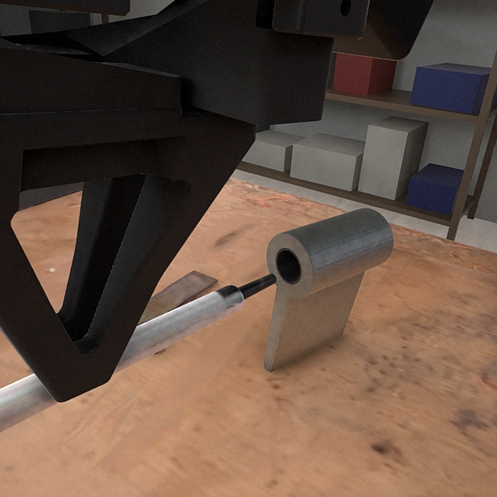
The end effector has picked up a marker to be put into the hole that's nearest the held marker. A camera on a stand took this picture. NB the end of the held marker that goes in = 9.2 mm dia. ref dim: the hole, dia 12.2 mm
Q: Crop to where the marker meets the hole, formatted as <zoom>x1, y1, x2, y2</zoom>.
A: <zoom>190, 200, 350, 360</zoom>
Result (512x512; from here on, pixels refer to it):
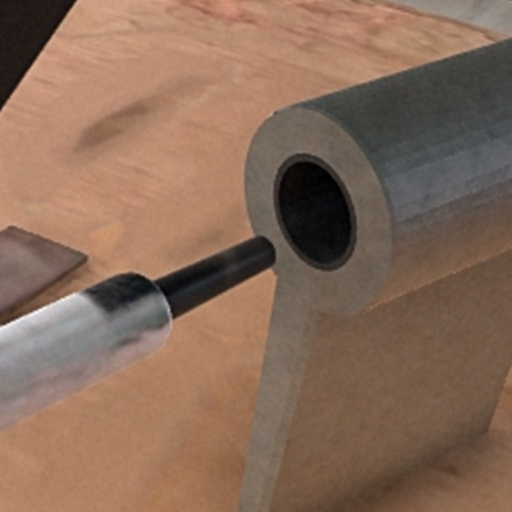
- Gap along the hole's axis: 7 mm
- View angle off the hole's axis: 51°
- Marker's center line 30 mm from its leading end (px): [62, 349]
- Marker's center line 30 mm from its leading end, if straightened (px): [46, 332]
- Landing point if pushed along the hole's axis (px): [311, 233]
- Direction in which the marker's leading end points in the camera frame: [0.72, -0.30, 0.63]
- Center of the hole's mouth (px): [314, 212]
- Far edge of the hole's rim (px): [283, 224]
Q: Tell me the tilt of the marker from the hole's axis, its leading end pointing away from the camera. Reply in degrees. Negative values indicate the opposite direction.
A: 3
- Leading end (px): [267, 250]
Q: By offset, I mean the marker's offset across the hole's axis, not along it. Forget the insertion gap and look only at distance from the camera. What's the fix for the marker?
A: Move it toward the camera.
